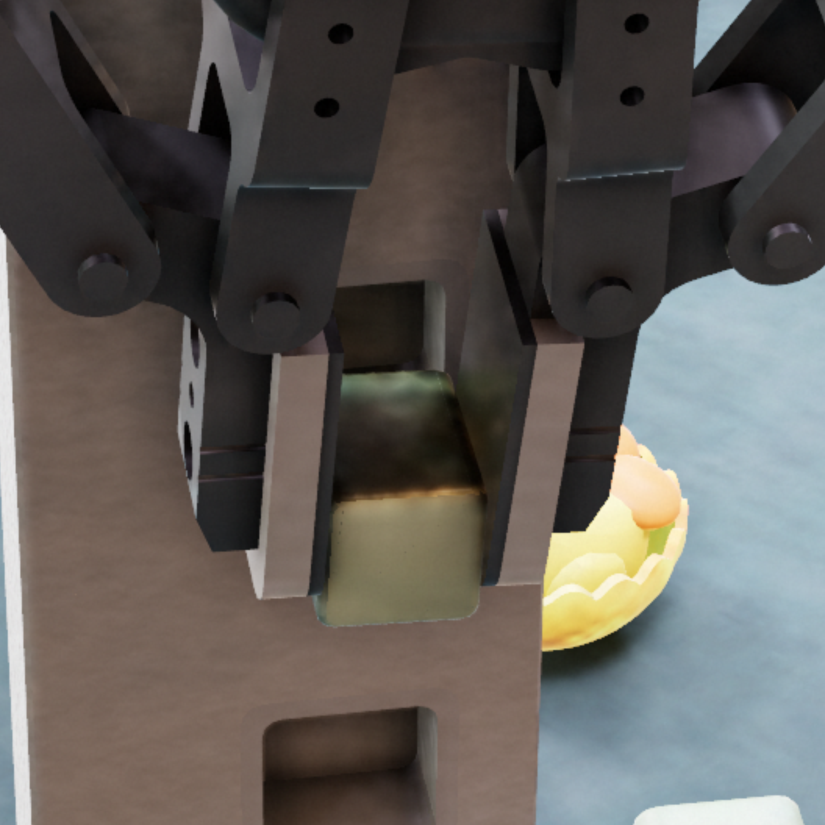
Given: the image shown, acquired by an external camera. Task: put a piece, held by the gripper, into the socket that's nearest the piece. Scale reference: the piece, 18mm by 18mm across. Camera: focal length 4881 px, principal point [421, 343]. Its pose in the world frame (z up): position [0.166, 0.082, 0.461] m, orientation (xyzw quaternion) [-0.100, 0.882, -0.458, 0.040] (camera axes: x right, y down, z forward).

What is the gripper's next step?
Roll the piece 3° counterclockwise, as seen from its tail end. Then push it straight in.

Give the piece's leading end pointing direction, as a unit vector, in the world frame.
[0.38, -0.92, 0.01]

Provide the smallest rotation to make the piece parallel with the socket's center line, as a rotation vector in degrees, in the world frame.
[0, 0, -1]

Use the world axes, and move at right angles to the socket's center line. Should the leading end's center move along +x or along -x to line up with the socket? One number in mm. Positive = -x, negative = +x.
0.3

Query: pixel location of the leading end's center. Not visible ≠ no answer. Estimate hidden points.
[367, 434]

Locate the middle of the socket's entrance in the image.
[352, 363]

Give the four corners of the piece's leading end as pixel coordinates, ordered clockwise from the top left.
[291, 373], [452, 365], [441, 494], [283, 503]

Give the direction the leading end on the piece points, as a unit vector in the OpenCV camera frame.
[-0.18, -0.58, 0.80]

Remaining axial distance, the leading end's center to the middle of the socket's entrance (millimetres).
13.2 mm

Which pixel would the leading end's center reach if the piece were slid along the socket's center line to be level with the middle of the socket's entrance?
[349, 366]
